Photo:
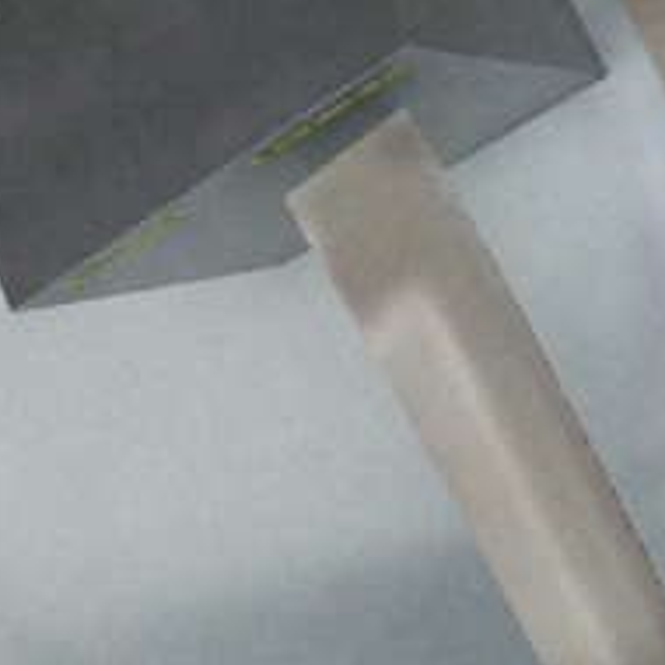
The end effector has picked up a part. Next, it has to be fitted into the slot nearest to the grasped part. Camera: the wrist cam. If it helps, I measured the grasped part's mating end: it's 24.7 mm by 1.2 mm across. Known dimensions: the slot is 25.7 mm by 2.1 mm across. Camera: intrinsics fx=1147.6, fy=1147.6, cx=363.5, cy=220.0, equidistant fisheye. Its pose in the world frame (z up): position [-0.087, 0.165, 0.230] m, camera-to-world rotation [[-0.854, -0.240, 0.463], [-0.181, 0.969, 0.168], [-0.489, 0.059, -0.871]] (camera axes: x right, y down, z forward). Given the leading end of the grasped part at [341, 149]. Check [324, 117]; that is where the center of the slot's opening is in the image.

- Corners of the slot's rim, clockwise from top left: [258, 157], [387, 74], [394, 74], [266, 157]
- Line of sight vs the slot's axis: 75°
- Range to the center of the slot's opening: 17.2 cm
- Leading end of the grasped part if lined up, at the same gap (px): [339, 150]
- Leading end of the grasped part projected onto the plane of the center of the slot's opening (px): [326, 116]
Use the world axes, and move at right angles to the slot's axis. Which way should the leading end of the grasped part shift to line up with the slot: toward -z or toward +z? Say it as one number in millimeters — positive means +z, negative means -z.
0.2
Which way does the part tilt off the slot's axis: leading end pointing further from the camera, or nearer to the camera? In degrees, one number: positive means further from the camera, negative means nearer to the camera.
-2
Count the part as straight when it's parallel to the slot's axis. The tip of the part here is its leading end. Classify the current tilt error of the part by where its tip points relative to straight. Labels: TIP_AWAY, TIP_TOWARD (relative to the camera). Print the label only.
TIP_TOWARD
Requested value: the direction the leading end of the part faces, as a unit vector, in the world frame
[0.68, -0.73, 0.07]
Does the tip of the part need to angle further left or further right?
Further right
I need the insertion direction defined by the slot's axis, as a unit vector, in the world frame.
[0.65, -0.76, 0.00]
